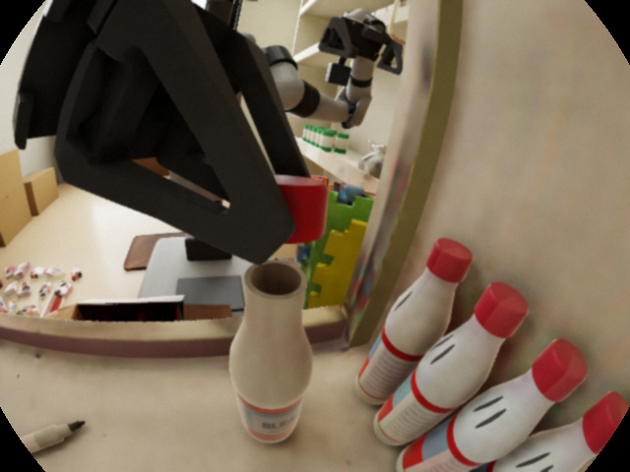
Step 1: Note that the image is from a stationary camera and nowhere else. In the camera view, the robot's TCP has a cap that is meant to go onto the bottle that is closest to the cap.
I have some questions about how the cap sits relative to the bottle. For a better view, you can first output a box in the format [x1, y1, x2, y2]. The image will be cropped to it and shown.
[170, 140, 370, 340]
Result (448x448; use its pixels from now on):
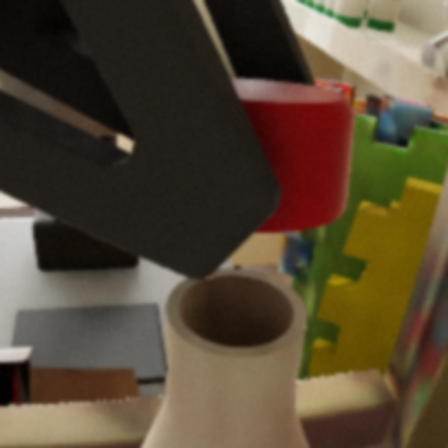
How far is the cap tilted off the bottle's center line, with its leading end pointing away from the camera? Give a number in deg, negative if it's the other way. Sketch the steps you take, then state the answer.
Leading end at (250, 197)
10 mm back along its center line: (255, 122)
If it were straight, that would be at (257, 126)
The difference has a component of 4.2 px away from the camera
At about 2.66 px/mm, that's 4.2 / 2.66 = 1.6 mm
Its top leans asin(1.6 / 10) = 9° that way, so its leading end points toward the camera
Answer: -9
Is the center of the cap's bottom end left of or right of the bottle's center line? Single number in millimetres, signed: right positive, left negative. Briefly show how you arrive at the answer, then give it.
Leading end at (250, 197), bottle at (236, 308)
Gap along the axis ≈ 18.8 mm
Pushed straight on, it lands at (240, 308)
Its miss has a component of 3.4 px right
Scale that way ≈ 6.71 px/mm
Offset = 3.4 / 6.71 = 0.5 mm
Answer: 0.5
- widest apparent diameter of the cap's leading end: 191 px
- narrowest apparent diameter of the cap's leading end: 60 px
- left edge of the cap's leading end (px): (155, 191)
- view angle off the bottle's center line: 51°
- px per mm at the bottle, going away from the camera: 4.2
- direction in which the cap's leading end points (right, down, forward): [-0.10, 0.94, 0.33]
